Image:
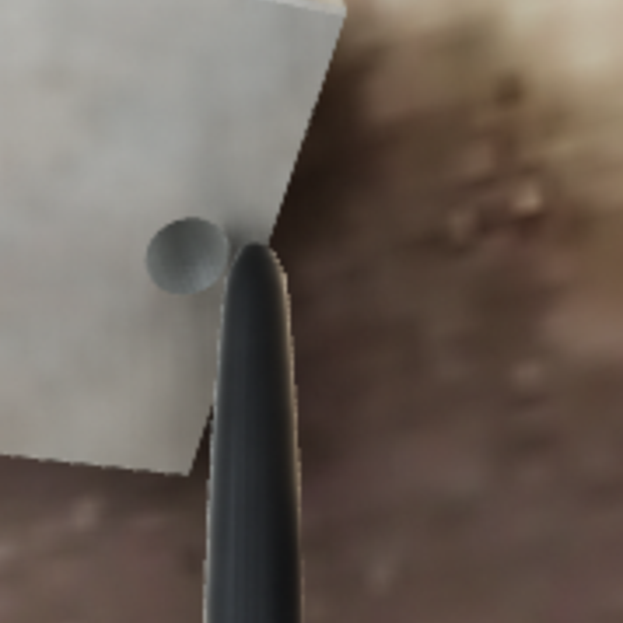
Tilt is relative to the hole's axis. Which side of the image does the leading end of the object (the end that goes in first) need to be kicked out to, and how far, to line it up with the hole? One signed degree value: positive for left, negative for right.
15°
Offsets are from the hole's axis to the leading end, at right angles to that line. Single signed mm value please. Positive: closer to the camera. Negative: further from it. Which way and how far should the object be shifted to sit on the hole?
2.2
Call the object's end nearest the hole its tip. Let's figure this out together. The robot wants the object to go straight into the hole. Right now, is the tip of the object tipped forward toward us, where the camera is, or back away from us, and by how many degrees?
Forward toward us, 7 degrees.
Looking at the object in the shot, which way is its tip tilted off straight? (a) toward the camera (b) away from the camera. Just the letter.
a
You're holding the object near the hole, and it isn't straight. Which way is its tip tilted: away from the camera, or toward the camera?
toward
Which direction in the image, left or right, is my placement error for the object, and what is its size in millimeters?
Right, 5.7 mm
